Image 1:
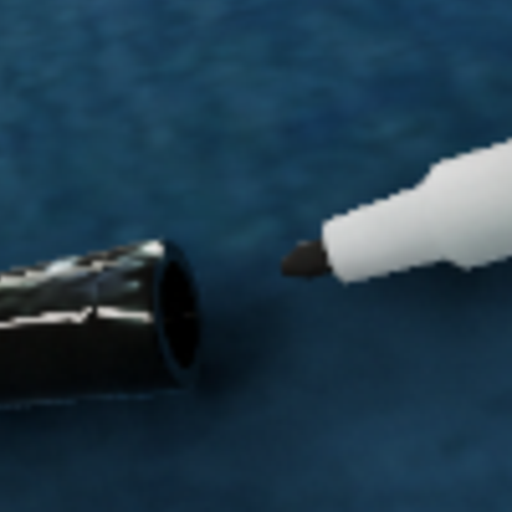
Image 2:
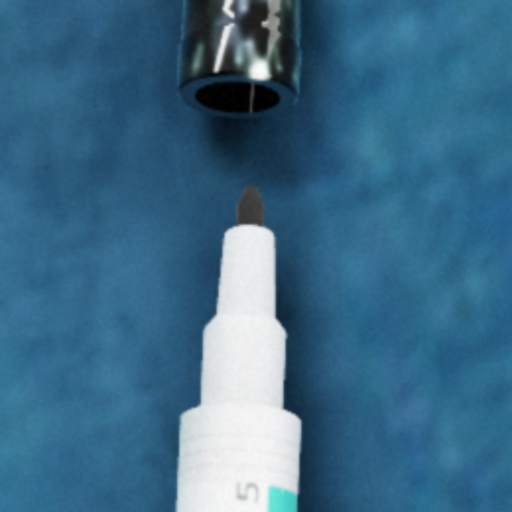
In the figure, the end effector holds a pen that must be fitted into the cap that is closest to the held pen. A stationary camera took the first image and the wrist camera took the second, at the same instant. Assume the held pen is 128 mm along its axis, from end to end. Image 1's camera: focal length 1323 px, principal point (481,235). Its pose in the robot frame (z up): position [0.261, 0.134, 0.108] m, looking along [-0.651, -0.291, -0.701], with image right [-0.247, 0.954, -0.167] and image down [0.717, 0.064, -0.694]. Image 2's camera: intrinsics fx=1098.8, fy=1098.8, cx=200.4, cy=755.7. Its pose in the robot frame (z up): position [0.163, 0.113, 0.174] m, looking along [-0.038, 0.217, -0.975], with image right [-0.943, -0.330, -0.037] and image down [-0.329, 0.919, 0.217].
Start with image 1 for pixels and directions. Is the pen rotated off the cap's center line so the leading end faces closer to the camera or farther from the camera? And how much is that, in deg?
farther, 8°

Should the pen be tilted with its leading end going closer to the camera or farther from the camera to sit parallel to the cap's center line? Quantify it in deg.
closer, 8°

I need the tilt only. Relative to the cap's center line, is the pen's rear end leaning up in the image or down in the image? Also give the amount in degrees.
up, 8°

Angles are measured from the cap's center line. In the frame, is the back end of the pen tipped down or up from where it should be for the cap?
up
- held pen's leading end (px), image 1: (282,268)
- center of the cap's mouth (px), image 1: (179,314)
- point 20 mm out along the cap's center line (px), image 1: (362,288)
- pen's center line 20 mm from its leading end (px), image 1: (456,215)
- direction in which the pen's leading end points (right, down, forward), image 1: [-0.93, 0.28, 0.22]
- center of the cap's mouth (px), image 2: (237,97)
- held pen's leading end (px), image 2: (251,187)
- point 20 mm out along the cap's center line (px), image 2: (230,256)
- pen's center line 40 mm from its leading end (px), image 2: (238,483)
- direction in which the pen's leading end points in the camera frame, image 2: [0.05, -1.00, -0.02]
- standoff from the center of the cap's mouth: 12 mm
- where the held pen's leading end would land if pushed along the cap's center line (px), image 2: (256,92)
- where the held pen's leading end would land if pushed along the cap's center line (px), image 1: (176,284)

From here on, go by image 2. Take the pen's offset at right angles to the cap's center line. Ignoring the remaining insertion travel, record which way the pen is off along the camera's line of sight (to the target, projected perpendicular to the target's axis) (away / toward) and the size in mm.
Toward, 2 mm

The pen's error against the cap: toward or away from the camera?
Toward
